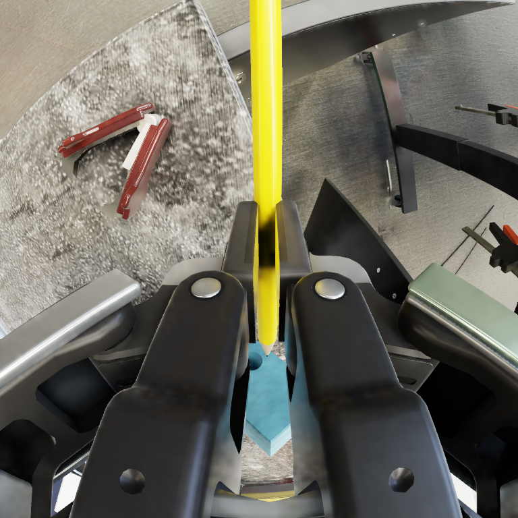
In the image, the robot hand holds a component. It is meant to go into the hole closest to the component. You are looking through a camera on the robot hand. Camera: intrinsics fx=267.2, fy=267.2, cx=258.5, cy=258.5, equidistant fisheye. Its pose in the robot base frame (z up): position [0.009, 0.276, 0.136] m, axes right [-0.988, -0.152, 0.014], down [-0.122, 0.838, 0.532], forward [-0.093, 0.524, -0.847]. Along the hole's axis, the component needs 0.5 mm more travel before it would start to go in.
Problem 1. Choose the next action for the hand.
Move the component 7.8 mm to the left and 1.7 mm nearer to the camera. Then guide it straight in.
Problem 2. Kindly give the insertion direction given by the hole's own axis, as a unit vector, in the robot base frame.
[-0.18, 0.98, 0.00]
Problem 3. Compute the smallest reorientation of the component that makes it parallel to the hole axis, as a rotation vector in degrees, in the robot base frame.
[1, 0, 1]
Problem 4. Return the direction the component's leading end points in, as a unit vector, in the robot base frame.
[-0.17, 0.99, -0.02]
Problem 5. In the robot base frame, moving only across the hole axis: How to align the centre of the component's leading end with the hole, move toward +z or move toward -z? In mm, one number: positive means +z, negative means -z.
1.9
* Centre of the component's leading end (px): (267, 356)
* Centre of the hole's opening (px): (250, 360)
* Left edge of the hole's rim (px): (238, 361)
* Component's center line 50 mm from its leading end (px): (267, 270)
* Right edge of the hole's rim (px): (262, 360)
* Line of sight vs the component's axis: 36 degrees
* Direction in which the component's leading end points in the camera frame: [0.02, 0.83, 0.55]
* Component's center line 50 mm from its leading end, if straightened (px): (266, 268)
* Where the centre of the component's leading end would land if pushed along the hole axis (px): (267, 357)
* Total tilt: 1 degree
